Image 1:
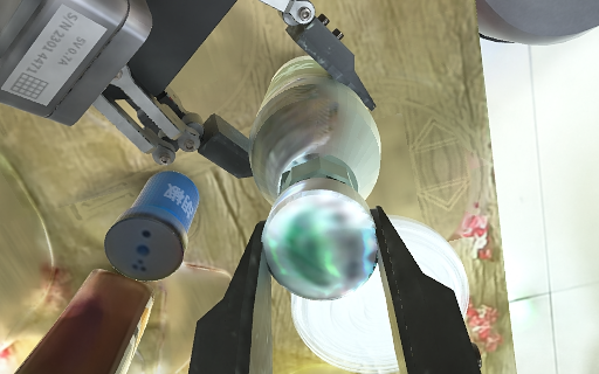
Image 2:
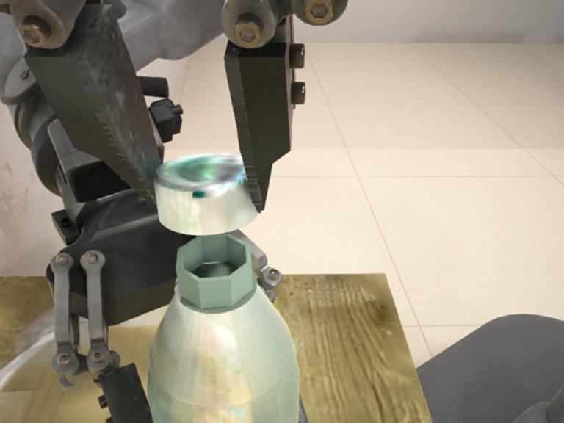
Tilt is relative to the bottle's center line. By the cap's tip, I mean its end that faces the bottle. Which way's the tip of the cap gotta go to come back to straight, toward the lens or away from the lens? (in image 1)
Toward

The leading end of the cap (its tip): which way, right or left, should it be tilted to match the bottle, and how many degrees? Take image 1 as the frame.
Left, 2°
